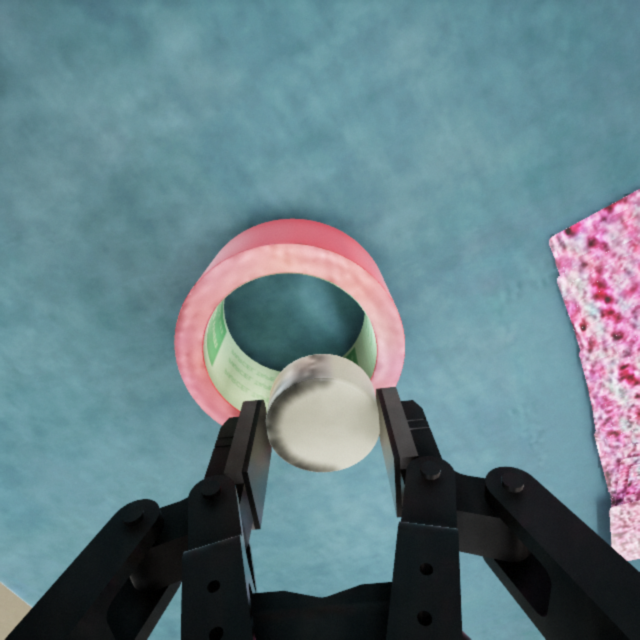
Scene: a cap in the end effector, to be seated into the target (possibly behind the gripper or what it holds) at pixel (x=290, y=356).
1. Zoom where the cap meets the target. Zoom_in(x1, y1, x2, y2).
zoom_in(120, 140, 480, 500)
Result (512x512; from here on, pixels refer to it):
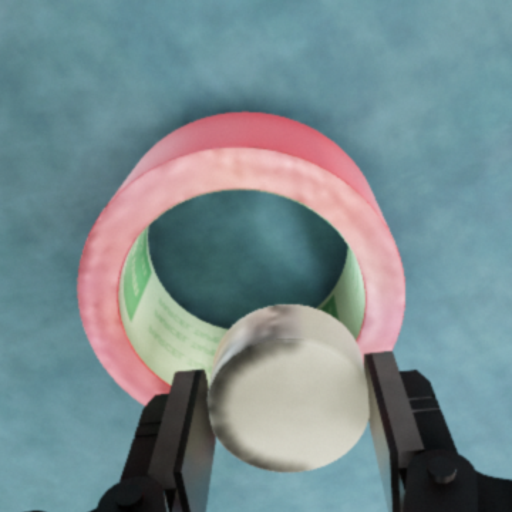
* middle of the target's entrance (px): (242, 307)
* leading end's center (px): (287, 368)
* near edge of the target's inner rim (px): (244, 188)
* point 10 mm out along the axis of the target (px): (240, 324)
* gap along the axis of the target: 24.8 mm
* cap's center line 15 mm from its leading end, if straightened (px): (288, 403)
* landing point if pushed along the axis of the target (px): (286, 322)
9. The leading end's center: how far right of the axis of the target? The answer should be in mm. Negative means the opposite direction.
+13.6
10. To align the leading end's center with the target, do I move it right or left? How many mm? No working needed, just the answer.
left, 13.6 mm
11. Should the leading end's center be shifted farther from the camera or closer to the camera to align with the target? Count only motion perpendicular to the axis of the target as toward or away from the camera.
closer
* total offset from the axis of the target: 14.4 mm
